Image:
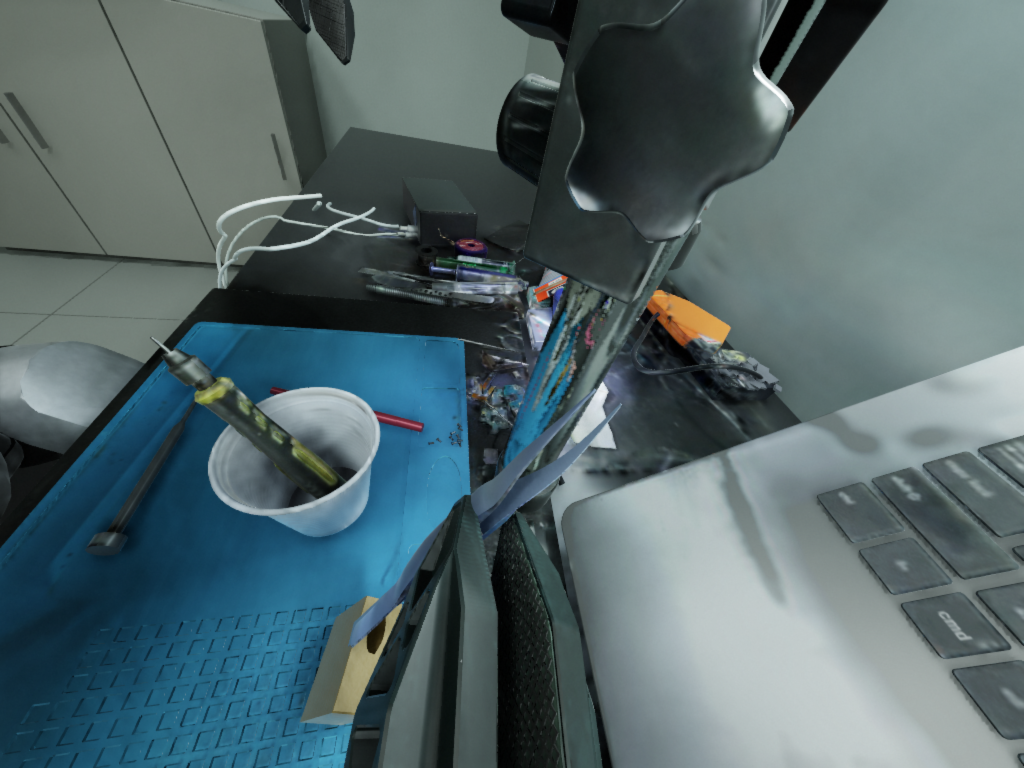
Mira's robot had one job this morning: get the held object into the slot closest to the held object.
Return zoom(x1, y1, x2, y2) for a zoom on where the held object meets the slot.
zoom(250, 560, 390, 700)
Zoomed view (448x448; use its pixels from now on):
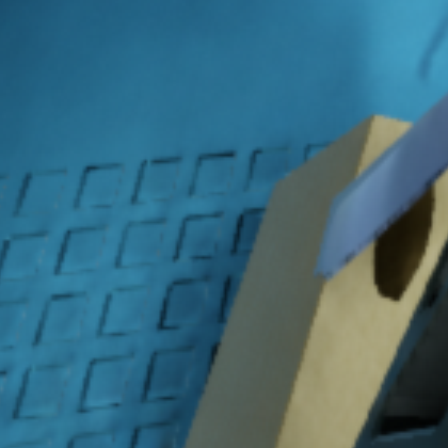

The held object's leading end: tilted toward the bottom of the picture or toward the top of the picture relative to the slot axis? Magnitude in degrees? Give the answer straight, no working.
Down, 5°

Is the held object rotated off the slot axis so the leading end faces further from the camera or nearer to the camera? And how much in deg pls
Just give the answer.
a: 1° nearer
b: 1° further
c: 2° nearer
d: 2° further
c

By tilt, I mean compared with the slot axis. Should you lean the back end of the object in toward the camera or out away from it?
toward

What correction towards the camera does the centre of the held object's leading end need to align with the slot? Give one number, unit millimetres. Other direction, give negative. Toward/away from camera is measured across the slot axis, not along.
-9

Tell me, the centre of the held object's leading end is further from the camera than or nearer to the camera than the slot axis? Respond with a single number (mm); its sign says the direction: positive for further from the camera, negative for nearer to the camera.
-9

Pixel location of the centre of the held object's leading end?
[328, 238]

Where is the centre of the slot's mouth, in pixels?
[405, 229]

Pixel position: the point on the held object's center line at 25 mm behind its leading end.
[413, 161]

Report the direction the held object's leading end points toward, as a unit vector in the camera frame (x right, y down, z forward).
[-0.59, 0.67, 0.45]

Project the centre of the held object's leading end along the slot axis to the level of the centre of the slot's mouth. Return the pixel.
[323, 241]
